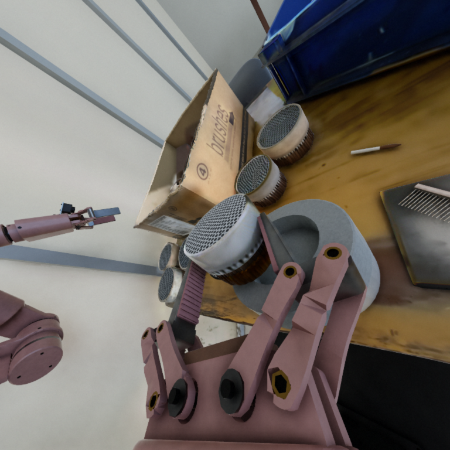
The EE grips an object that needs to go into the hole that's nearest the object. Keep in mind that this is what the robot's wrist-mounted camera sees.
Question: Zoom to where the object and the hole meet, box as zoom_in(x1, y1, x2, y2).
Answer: zoom_in(160, 140, 350, 330)
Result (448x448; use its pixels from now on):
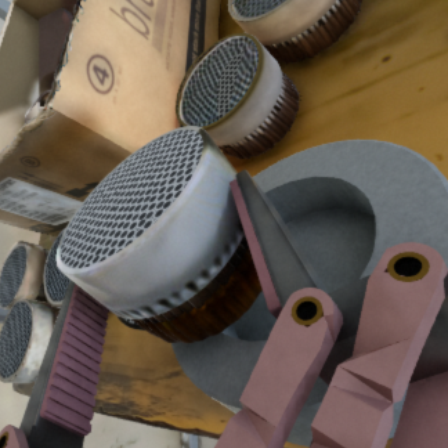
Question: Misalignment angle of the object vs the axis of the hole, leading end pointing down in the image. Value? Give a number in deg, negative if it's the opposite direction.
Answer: 5
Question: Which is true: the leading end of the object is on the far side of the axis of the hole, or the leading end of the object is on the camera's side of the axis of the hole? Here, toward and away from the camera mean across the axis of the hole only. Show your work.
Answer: Leading end at (203, 271), hole at (273, 249)
Gap along the axis ≈ 4.8 mm
Pushed straight in, it lands at (209, 276)
Its miss has a component of 28.7 px away from the camera
Scale that way ≈ 1.36 px/mm
Offset = 28.7 / 1.36 = 21.1 mm
Final answer: Far side
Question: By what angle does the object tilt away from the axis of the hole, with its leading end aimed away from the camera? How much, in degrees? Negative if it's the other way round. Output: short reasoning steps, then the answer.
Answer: If it were straight, the object would be seen about 57° from end-on
It's seen about 52° from end-on
Its back end leans 57 - 52 = 5° towards the camera, so its leading end points away from the camera
Final answer: 5
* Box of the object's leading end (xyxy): [144, 213, 275, 344]
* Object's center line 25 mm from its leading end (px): (172, 239)
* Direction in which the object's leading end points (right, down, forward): [0.63, 0.67, 0.40]
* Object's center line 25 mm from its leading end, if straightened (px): (167, 241)
